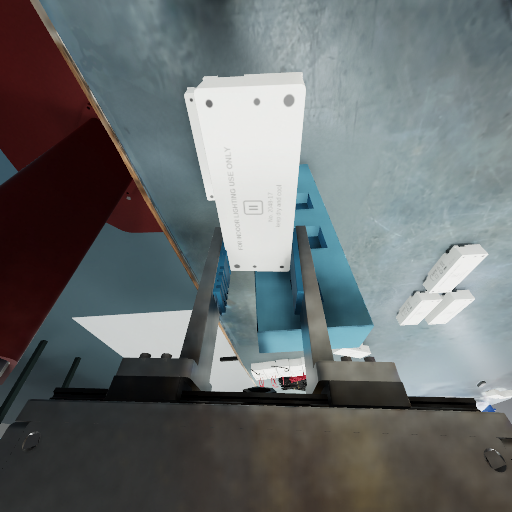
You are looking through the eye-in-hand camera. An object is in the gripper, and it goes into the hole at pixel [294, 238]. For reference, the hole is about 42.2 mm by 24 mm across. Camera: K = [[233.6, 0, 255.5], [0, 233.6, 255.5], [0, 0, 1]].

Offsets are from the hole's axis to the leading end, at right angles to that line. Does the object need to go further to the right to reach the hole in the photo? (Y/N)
Y
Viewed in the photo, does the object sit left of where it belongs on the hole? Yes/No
Yes
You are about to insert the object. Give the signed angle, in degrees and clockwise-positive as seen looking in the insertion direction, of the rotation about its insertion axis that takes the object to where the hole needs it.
-5.6°
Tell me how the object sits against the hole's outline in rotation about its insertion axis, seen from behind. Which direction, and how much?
Clockwise, 5.6 degrees
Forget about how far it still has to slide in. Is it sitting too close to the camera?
Yes
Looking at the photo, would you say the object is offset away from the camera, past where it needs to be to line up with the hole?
No
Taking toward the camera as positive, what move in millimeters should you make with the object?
-26 mm
